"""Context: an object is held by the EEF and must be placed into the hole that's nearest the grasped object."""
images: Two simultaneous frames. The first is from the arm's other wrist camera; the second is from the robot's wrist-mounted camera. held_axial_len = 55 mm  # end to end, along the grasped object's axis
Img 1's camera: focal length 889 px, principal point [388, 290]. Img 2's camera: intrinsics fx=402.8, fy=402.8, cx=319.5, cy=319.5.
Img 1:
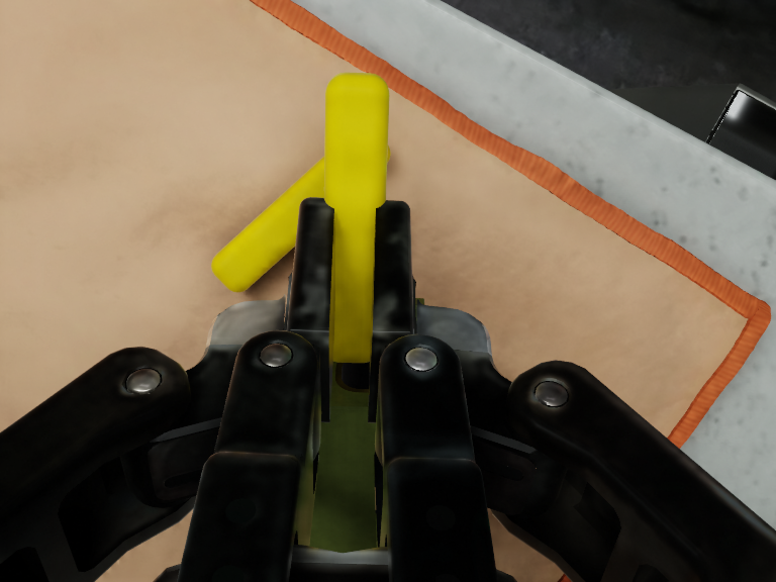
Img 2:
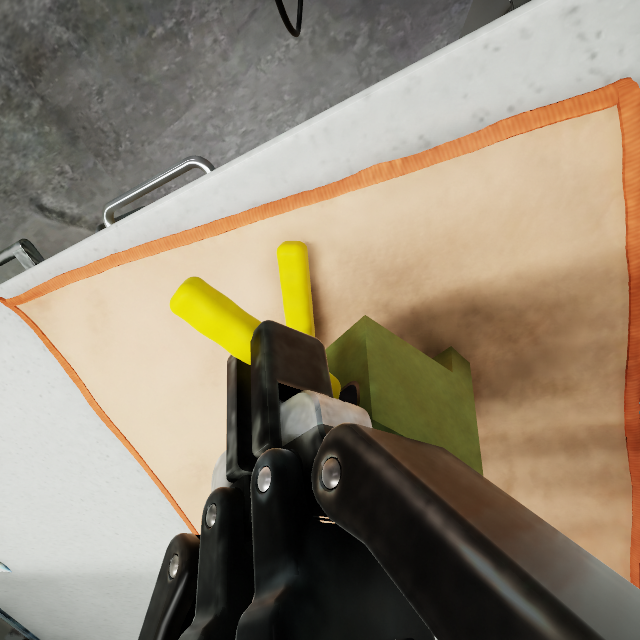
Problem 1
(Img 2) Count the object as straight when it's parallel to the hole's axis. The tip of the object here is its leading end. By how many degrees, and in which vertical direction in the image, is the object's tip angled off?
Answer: 7.2° down
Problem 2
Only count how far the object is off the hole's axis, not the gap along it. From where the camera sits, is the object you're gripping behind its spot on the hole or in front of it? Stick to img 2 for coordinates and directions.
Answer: Behind
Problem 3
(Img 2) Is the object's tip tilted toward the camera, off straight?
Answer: Yes.
